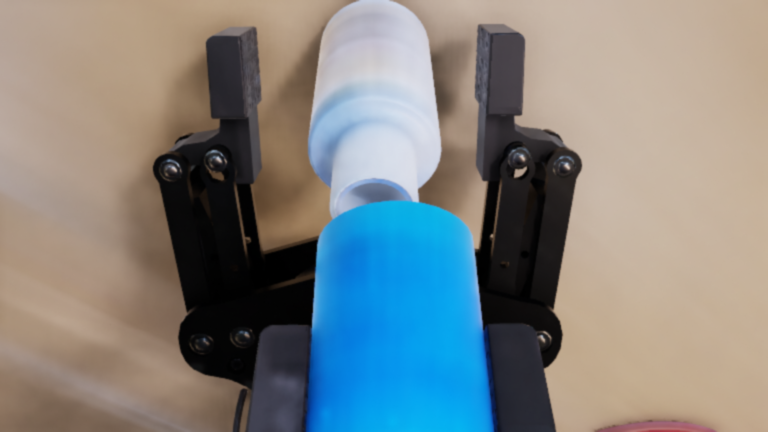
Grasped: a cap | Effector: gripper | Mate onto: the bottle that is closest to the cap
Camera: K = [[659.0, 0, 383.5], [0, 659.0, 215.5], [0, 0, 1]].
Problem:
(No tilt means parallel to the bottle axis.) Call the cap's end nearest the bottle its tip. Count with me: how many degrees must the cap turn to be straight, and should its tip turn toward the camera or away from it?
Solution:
10 degrees, away from the camera.

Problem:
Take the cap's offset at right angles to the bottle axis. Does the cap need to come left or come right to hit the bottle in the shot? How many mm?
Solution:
Left, 3.5 mm
